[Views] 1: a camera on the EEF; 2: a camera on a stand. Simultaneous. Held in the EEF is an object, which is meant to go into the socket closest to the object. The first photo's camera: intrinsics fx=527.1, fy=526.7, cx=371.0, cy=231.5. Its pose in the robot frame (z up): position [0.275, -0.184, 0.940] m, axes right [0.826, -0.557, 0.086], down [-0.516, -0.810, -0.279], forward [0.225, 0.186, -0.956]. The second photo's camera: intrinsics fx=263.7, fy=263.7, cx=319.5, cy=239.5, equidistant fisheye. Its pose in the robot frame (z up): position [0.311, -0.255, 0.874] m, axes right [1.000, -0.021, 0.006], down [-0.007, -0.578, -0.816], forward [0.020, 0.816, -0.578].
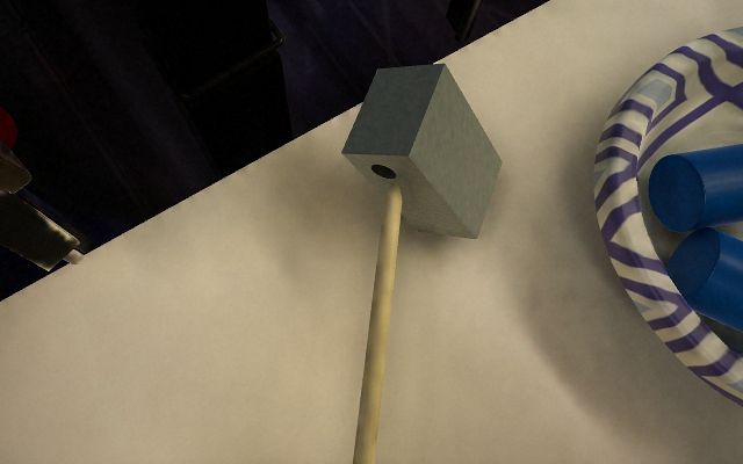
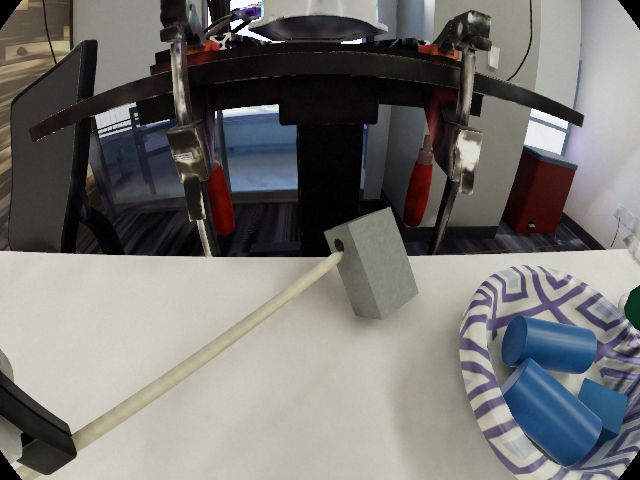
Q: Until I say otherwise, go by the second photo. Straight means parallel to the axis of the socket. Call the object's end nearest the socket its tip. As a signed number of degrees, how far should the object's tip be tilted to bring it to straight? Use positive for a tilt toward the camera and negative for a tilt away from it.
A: +11°
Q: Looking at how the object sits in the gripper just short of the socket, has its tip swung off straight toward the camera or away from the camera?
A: Its tip has swung 11° away from the camera.
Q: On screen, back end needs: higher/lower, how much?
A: Higher, 9°
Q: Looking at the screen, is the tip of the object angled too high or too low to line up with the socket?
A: Too high
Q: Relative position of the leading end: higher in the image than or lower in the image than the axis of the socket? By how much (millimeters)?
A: Lower, 4 mm
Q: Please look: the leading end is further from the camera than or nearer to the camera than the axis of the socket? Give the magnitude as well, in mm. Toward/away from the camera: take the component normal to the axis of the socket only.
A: Nearer, 2 mm
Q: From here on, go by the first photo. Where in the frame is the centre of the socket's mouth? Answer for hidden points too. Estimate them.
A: (383, 171)
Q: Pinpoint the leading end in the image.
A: (395, 183)
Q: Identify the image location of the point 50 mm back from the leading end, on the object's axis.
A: (376, 344)
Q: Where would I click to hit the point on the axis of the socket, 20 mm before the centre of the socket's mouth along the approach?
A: (360, 228)
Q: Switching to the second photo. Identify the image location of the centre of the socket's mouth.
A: (339, 245)
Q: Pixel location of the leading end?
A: (341, 253)
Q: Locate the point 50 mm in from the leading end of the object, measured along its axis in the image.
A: (272, 305)
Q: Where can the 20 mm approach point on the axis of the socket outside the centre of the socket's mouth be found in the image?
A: (309, 259)
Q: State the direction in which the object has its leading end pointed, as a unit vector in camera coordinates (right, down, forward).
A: [0.64, -0.42, 0.65]
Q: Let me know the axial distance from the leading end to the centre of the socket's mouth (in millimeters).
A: 2 mm
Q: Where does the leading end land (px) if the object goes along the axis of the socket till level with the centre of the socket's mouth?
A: (344, 251)
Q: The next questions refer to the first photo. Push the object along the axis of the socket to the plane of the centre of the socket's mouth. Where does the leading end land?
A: (397, 178)
